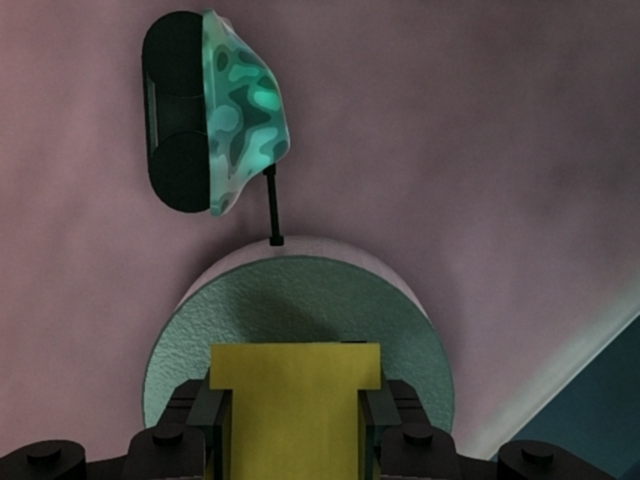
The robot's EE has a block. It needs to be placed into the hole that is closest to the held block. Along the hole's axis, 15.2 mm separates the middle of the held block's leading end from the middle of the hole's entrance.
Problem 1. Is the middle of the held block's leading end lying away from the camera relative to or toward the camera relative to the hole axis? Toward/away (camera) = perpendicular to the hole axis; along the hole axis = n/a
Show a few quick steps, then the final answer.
Leading end at x=296, y=409, hole at x=298, y=408
Gap along the axis ≈ 15.2 mm
Pushed straight in, it lands at x=297, y=384
Its miss has a component of 24.4 px toward the camera
Scale that way ≈ 3.44 px/mm
Offset = 24.4 / 3.44 = 7.1 mm
=> toward
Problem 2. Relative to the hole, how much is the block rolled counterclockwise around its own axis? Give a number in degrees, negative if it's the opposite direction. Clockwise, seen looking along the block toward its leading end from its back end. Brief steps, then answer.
Across its leading end, its midline runs from x=226, y=409 to x=364, y=409
Matched to the hole, that would run from x=226, y=412 to x=364, y=406
So it's rolled about 2° clockwise
=> -2
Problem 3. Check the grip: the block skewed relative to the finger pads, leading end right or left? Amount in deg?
0°
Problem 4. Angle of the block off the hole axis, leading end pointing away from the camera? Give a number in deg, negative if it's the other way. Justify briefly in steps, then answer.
If it were straight, the block would be seen about 26° from end-on
It's seen about 6° from end-on
Its back end leans 26 - 6 = 20° toward the camera, so its leading end points away from the camera
=> 20
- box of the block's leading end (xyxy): [225, 343, 365, 478]
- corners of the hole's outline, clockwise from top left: x=221, y=345, x=369, y=340, x=372, y=469, x=229, y=474
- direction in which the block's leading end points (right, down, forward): [-0.03, 0.15, 0.99]
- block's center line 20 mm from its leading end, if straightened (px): x=293, y=450
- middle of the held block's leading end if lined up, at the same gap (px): x=297, y=435
